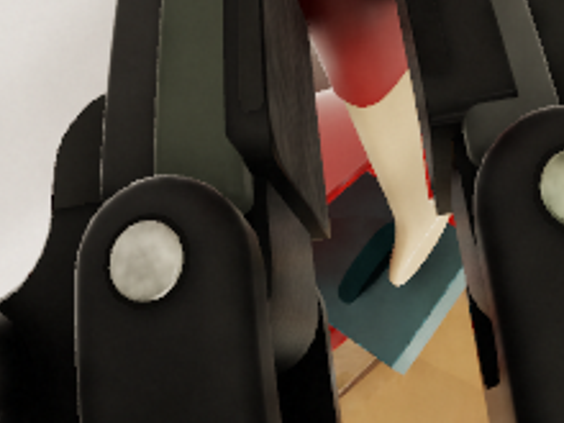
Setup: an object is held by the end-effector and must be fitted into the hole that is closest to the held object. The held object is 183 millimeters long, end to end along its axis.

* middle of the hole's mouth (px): (371, 262)
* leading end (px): (423, 253)
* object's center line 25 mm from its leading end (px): (418, 234)
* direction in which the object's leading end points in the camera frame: [0.11, 0.37, 0.92]

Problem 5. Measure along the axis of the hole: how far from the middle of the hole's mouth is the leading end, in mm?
Unclear at this size: roughly 8 to 31 mm. A closer look would help.
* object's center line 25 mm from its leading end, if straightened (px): (418, 232)
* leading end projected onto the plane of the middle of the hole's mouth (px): (426, 265)

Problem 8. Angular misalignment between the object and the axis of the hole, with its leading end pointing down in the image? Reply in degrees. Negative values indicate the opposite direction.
-1

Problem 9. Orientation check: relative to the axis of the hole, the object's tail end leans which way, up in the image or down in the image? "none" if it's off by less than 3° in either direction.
none

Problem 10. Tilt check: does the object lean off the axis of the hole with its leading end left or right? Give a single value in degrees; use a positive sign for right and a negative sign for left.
0

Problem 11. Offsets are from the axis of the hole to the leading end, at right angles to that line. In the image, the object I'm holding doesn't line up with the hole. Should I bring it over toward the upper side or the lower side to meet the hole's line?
upper

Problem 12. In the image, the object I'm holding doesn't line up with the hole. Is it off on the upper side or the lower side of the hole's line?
lower
